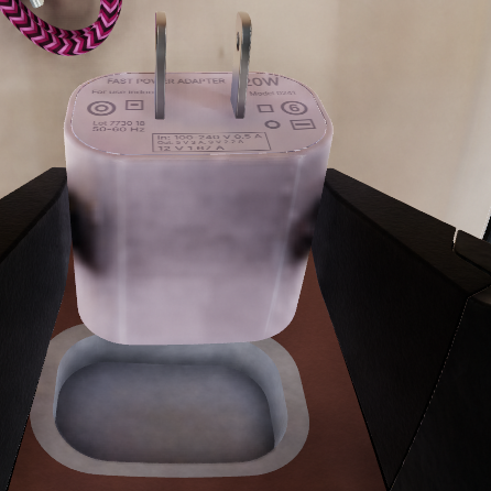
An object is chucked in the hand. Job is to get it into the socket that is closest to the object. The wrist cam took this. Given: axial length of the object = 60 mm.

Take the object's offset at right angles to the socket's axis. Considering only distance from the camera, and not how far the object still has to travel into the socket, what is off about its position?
It is too far from the camera
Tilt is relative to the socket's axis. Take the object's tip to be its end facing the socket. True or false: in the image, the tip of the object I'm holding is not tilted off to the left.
True
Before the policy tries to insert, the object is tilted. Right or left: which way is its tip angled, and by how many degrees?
Right, 5 degrees
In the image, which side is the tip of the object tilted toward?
Right
